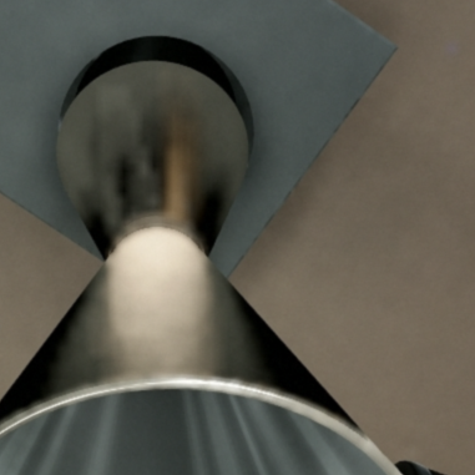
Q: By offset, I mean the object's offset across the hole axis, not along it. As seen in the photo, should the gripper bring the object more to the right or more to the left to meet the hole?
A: It should bring it more to the right.

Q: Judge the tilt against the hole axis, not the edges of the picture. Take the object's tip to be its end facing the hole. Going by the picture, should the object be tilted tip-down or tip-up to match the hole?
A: tip-down

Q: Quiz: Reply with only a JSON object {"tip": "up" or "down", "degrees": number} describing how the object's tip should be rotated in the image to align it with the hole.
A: {"tip": "down", "degrees": 12}

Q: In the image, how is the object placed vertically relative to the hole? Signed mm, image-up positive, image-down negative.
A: -3.4 mm
